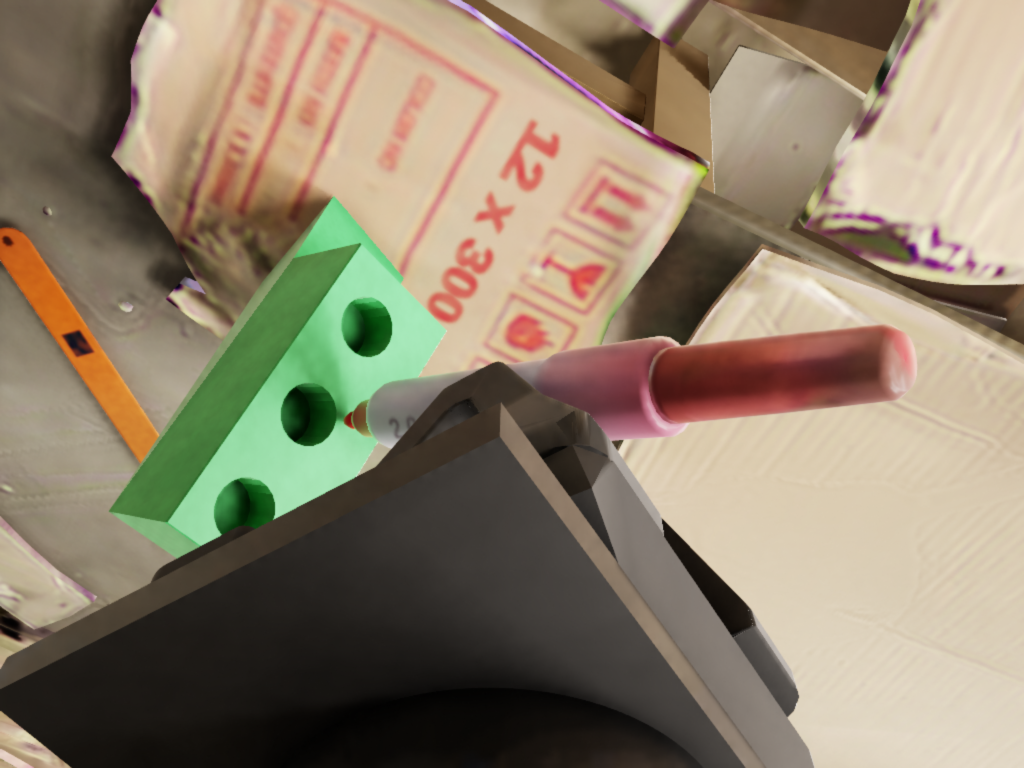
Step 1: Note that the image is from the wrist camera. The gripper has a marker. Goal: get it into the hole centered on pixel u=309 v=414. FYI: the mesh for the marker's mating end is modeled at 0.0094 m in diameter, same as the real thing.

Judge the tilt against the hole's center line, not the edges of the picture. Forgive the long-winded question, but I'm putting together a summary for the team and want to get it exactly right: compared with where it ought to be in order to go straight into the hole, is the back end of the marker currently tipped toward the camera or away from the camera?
Away

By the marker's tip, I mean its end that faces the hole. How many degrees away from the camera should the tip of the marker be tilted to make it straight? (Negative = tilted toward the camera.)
4°

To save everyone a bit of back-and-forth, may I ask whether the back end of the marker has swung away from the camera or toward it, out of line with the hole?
Away

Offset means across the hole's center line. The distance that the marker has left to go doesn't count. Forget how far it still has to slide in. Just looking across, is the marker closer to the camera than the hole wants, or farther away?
farther away

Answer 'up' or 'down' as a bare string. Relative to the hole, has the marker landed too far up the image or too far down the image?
down

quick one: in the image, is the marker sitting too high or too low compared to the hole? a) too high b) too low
b

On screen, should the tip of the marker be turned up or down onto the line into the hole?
up

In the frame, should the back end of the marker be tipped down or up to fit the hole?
down
